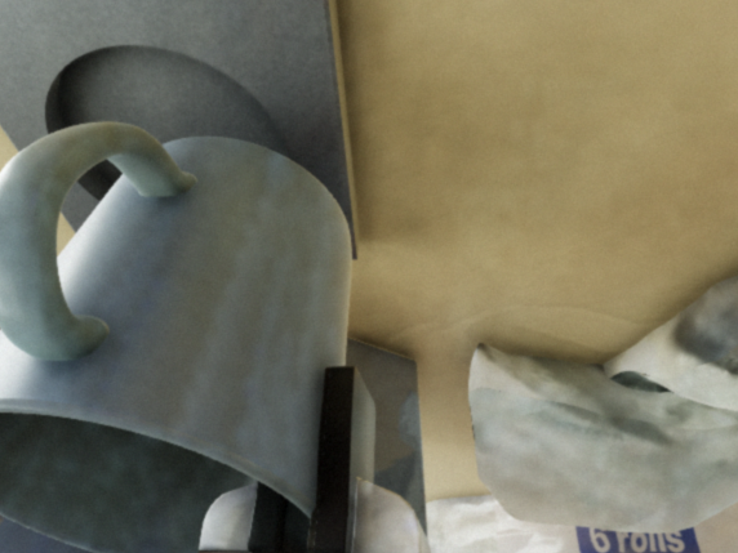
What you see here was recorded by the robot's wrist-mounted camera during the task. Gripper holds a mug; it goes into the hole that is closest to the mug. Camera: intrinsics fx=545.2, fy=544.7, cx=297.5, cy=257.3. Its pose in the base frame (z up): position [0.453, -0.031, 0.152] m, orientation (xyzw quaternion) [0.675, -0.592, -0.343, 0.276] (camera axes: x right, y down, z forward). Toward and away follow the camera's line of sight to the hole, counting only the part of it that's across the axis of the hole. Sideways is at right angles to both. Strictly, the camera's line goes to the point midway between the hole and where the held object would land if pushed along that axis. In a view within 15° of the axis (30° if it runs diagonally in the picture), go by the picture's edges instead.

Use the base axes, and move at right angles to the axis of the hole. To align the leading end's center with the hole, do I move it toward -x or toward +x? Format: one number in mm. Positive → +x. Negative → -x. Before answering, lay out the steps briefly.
Move to the right ≈ -28.8 mm, along [-0.30, -0.96, 0.00]
Move further from the camera ≈ 2.3 mm, along [-0.96, 0.30, 0.00]
x: -28.8 × -0.3 + 2.3 × -0.96 = 6.4 mm
Final answer: 6.4

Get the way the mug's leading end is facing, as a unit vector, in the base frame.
[-0.10, -0.04, -0.99]

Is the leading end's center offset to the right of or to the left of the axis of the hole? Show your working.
Leading end at [233, 236], hole at [168, 157]
Gap along the axis ≈ 26.1 mm
Pushed straight in, it lands at [248, 181]
Its miss has a component of 83.1 px to the right
Scale that way ≈ 2.88 px/mm
Offset = 83.1 / 2.88 = 28.9 mm
Final answer: Right

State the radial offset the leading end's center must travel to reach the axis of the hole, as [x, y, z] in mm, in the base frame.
[6.3, 28.2, 0.0]

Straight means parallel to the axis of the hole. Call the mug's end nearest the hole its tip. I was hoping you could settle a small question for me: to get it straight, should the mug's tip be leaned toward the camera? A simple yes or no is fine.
Yes

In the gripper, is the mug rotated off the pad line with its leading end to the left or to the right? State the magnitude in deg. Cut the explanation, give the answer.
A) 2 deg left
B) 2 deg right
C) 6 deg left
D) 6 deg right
B

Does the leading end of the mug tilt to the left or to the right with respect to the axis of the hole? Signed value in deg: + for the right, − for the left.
4
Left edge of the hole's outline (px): [44, 111]
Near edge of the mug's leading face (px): [273, 148]
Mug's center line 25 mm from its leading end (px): [212, 293]
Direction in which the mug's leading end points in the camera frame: [0.17, -0.70, 0.69]
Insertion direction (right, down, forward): [0.14, -0.78, 0.61]
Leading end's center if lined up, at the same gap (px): [146, 211]
